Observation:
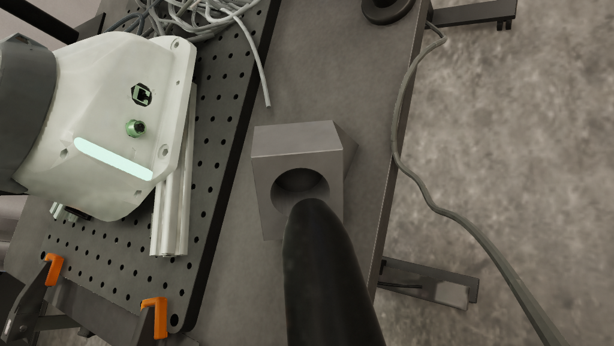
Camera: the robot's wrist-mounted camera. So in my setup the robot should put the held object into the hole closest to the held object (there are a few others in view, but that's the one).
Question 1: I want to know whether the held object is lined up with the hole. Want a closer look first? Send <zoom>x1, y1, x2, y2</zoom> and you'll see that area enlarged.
<zoom>170, 86, 430, 346</zoom>
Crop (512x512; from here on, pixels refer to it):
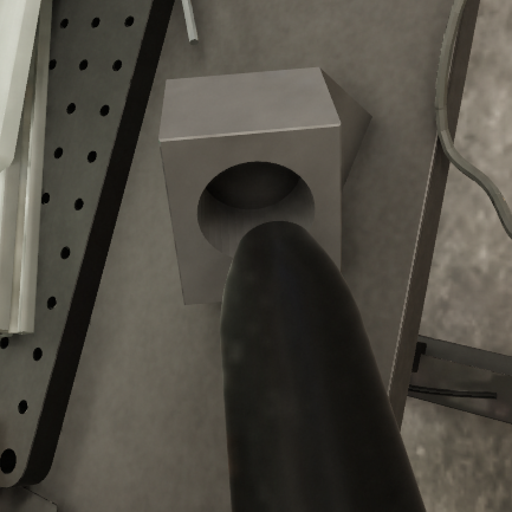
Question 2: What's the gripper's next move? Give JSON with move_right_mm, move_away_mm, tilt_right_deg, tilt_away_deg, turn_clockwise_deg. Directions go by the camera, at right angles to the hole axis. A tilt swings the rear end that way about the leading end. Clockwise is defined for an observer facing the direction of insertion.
{"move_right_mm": -4.6, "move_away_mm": -4.7, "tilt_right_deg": -1, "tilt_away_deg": -2, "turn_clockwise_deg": 0}
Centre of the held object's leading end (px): (275, 250)
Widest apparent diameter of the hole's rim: 118 px
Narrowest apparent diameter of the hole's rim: 99 px
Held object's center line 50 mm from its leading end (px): (297, 371)
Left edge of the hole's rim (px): (197, 220)
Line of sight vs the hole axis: 34°
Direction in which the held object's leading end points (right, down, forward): [-0.11, -0.52, 0.85]
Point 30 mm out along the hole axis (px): (262, 269)
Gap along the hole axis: 15.3 mm
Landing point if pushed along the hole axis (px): (271, 223)
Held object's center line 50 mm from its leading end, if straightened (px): (292, 368)
